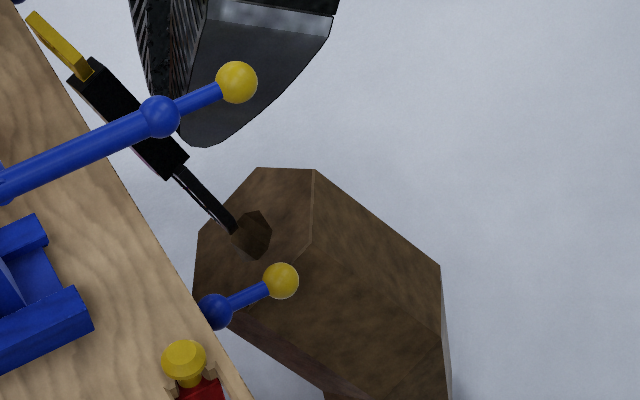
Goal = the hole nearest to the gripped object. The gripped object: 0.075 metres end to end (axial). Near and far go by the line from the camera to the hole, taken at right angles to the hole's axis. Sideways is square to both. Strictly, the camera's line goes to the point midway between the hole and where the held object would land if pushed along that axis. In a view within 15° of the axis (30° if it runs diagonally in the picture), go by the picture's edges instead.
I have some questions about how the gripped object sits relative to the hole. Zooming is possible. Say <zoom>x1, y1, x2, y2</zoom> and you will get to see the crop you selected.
<zoom>10, 10, 300, 300</zoom>
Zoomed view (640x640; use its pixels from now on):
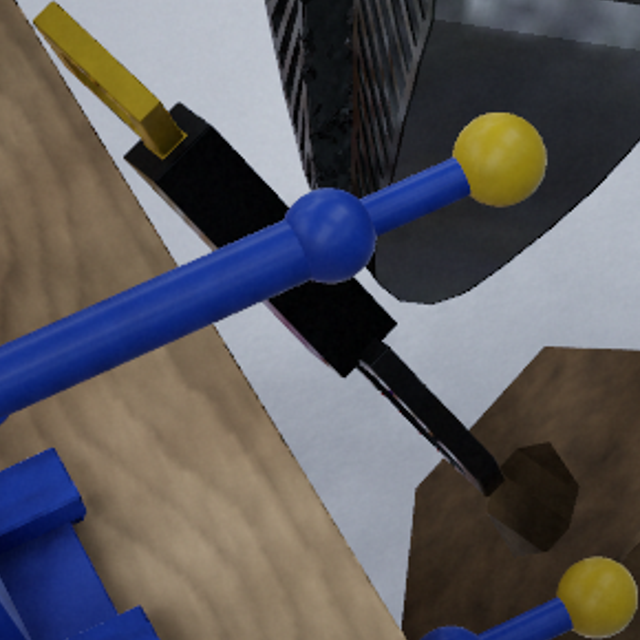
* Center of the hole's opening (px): x=532, y=499
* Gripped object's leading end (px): x=496, y=487
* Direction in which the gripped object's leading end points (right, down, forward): [0.55, 0.62, 0.57]
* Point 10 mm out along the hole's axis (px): x=467, y=452
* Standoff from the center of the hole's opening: 3.2 mm
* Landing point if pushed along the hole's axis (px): x=516, y=502
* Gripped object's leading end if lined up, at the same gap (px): x=511, y=484

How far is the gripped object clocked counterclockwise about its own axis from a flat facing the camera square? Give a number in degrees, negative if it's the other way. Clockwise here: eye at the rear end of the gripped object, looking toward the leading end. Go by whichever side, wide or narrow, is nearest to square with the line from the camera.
4

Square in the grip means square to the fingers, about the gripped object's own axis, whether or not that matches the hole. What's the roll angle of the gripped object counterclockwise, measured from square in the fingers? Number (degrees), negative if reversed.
11

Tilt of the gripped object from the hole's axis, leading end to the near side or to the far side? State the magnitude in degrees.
1° to the far side

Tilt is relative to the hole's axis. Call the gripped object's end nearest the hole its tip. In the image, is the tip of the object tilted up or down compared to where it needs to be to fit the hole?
down

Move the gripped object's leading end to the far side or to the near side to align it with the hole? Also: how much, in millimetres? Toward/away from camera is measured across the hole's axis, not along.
2.0 mm to the near side
